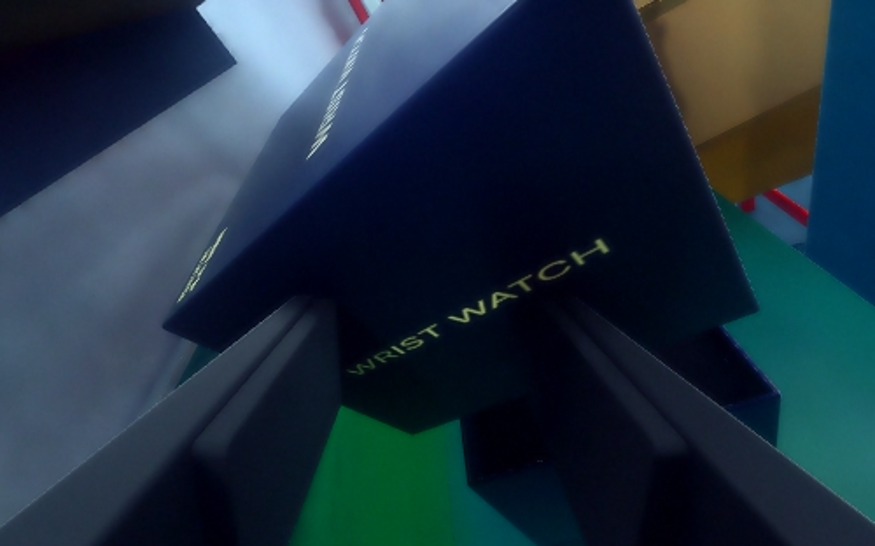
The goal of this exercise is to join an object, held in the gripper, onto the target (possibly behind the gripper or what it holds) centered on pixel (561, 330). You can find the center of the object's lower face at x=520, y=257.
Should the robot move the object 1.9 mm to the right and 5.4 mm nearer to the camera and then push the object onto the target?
Not yet. Swing the object's tail end 14° to the right and 3° further from the camera, pivoting on its lower end. Turn it 7° anticlockwise, as seen from its tail end. Then make that move, and slide it straight on.
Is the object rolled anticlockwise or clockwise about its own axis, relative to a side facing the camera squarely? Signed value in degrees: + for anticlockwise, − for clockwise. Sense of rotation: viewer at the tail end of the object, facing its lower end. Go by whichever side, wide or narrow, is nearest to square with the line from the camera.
-22
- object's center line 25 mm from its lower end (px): x=473, y=210
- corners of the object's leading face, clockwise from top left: x=419, y=235, x=614, y=103, x=763, y=311, x=411, y=436
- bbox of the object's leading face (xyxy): [411, 103, 763, 436]
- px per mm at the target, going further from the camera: 2.2
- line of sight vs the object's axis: 49°
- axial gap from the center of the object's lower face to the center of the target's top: 34.5 mm
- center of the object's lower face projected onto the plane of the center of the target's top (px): x=551, y=322
